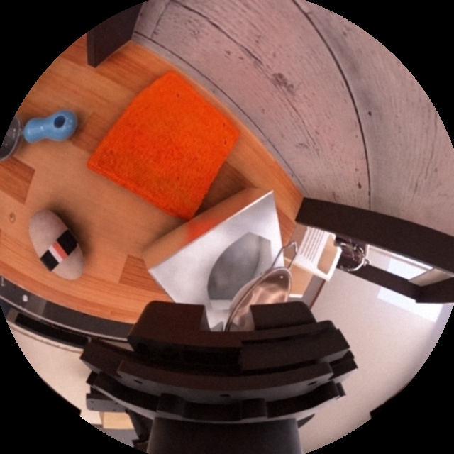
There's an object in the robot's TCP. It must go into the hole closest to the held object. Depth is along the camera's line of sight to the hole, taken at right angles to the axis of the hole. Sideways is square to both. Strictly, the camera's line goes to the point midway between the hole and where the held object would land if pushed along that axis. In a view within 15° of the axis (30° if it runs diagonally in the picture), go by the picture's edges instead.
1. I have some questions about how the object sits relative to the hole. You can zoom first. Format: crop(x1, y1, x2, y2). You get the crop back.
crop(150, 190, 330, 370)
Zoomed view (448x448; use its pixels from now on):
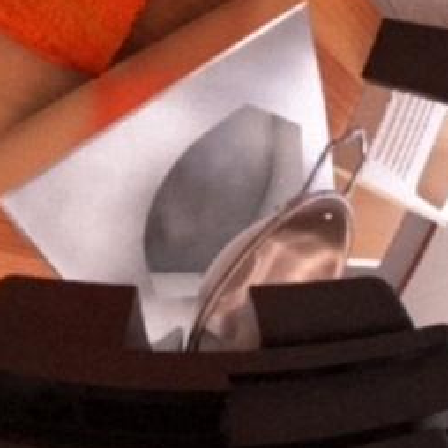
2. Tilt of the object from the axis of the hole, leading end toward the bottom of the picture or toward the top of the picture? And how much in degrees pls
down, 4°
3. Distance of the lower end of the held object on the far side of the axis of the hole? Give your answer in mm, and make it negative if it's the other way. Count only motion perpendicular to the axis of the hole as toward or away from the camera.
+24
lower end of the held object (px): (234,272)
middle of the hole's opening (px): (234,210)
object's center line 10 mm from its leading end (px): (250,283)
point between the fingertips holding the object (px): (189,334)
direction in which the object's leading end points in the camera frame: [-0.63, -0.21, 0.75]
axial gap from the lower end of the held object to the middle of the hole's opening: 4 mm
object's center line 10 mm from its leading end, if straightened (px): (249,284)
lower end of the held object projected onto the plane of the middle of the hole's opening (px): (228,268)
